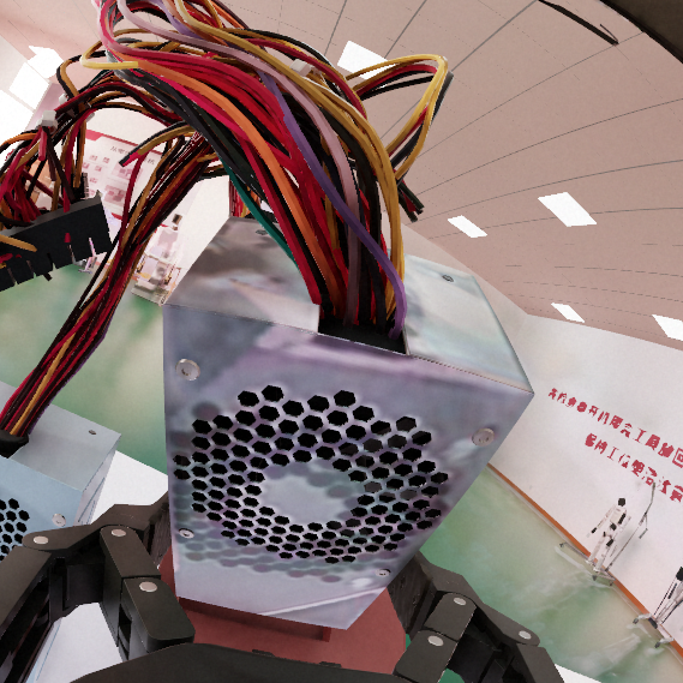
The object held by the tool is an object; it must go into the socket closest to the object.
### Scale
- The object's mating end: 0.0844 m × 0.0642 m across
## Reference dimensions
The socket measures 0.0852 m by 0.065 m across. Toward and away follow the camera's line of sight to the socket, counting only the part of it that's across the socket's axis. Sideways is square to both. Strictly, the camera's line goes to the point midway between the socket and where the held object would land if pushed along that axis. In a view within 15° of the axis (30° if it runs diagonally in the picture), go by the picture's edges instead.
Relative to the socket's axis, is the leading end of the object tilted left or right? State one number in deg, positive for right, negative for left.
3
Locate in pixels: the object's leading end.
(272, 557)
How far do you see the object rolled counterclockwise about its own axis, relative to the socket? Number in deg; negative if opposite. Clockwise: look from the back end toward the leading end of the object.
0
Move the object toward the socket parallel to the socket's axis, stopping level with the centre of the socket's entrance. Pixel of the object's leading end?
(261, 580)
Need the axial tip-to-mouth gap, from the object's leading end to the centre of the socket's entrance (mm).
26.7 mm
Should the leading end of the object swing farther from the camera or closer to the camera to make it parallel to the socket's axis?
closer
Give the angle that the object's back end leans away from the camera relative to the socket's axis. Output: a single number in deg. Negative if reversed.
-4
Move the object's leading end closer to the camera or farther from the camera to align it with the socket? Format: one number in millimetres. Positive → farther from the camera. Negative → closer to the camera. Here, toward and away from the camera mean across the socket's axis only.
4.4
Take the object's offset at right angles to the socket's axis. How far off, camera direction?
4.4 mm too close to the camera.
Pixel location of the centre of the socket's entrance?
(263, 574)
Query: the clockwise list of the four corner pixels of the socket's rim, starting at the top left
(203, 510), (337, 544), (330, 642), (174, 606)
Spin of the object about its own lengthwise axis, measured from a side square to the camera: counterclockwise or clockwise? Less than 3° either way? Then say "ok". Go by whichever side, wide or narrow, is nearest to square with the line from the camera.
counterclockwise
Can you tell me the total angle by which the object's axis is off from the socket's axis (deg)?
5°
